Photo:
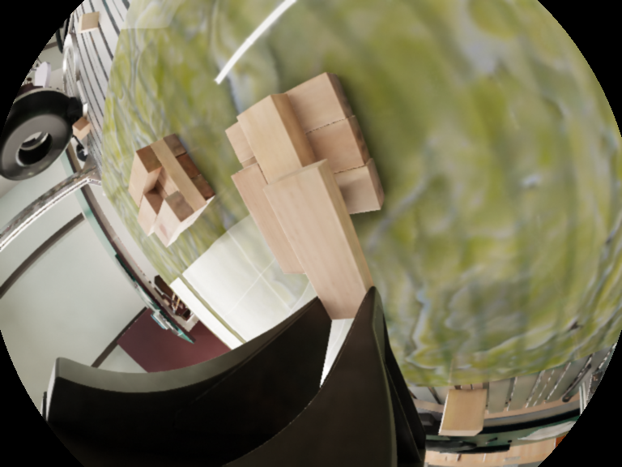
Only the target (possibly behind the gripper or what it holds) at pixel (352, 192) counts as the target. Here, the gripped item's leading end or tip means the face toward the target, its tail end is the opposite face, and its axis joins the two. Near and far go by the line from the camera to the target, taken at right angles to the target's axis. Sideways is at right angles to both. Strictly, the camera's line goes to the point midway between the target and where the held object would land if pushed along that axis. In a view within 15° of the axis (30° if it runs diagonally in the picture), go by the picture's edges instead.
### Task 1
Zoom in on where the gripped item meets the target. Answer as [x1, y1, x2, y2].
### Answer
[240, 120, 470, 350]
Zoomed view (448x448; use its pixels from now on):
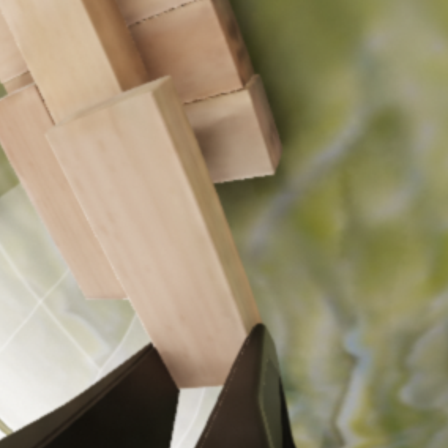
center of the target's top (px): (219, 141)

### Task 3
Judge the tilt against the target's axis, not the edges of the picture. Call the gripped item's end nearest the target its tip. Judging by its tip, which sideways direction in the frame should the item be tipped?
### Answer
Right

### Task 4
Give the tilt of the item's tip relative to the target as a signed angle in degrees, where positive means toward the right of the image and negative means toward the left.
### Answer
-5°

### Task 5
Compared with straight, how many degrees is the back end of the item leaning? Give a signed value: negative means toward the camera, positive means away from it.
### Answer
-9°

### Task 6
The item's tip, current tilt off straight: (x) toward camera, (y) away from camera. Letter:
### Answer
y
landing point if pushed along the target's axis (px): (213, 187)
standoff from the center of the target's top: 25 mm
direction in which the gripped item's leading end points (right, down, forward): [0.29, -0.50, 0.82]

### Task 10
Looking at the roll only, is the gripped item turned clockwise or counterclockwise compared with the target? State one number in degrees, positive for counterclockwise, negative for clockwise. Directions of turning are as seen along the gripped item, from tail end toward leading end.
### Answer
+2

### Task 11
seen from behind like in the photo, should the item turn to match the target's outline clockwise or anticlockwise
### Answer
clockwise
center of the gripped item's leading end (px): (182, 238)

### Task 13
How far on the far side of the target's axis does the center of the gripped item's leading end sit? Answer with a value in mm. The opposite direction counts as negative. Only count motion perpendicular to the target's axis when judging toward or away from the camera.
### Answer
+14

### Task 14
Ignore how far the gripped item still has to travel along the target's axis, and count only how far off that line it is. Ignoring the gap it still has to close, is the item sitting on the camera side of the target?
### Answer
No
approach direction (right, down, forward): [0.42, -0.55, 0.72]
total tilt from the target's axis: 10°
